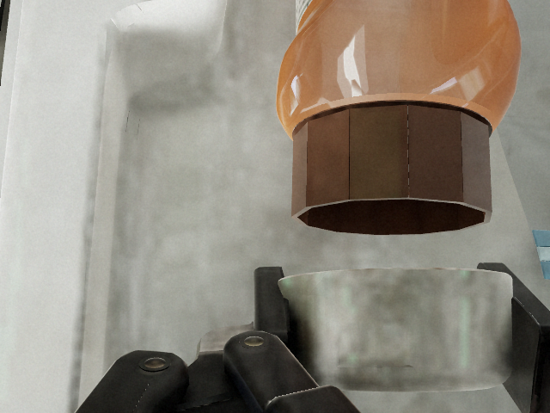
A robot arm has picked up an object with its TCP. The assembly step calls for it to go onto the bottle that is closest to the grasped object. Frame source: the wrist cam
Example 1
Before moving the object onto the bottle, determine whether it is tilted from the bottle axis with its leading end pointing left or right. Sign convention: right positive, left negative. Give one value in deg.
-2

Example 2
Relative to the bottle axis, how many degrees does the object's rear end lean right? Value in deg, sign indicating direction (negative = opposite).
2

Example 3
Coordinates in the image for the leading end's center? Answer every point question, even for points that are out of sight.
(391, 279)

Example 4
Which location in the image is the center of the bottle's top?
(389, 220)

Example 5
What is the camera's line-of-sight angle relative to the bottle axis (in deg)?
80°

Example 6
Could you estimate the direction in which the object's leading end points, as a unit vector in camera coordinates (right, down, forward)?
[0.00, -0.98, 0.20]

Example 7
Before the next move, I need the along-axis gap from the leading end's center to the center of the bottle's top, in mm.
14.4 mm

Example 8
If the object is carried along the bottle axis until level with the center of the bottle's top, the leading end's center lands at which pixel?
(390, 220)

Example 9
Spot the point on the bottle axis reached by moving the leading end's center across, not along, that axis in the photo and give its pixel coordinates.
(389, 279)
